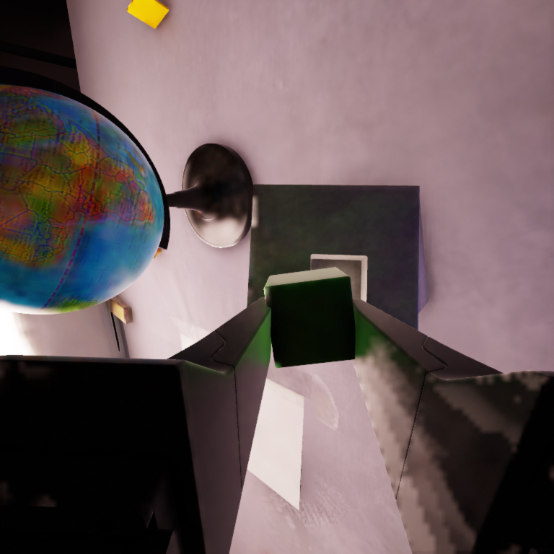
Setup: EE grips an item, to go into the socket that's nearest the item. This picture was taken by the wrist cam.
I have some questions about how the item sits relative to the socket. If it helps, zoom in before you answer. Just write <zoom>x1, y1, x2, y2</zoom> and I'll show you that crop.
<zoom>210, 210, 400, 400</zoom>
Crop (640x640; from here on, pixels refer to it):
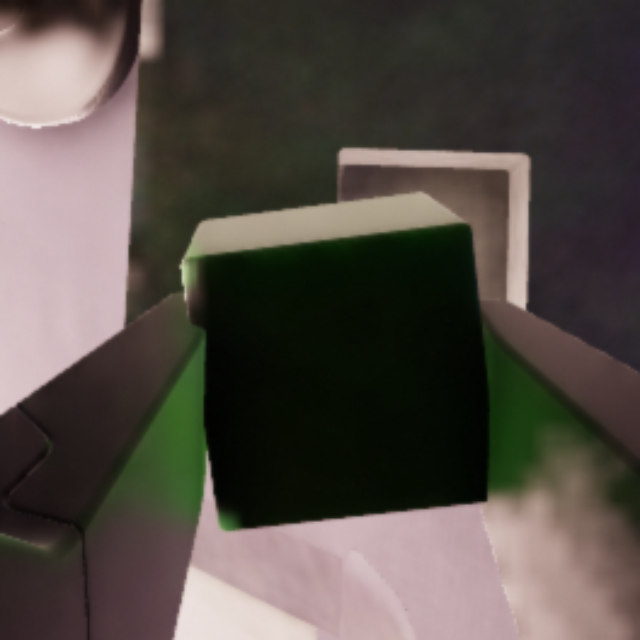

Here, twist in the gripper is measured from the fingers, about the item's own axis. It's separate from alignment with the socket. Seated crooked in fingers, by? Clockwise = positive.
-9°

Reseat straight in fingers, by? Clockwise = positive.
+9°

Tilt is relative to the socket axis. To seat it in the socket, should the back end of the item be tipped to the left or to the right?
left

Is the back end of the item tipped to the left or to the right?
right

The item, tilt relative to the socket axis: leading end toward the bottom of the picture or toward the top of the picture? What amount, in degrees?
up, 13 degrees

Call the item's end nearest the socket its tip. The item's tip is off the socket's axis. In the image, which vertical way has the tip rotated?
Up

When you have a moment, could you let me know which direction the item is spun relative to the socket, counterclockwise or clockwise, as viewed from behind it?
Counterclockwise

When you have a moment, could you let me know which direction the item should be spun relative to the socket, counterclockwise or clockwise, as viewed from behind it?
Clockwise

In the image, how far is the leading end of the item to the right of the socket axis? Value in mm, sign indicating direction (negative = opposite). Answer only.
-15.5

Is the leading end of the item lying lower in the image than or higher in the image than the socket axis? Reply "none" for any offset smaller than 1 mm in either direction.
lower

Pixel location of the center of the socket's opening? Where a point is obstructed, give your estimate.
(430, 244)

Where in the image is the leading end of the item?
(325, 317)

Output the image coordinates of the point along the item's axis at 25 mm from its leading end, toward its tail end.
(340, 376)

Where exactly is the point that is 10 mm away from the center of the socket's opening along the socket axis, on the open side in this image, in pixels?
(438, 239)

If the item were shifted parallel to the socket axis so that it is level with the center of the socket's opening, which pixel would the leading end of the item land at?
(325, 316)

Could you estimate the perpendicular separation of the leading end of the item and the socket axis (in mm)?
18.7 mm
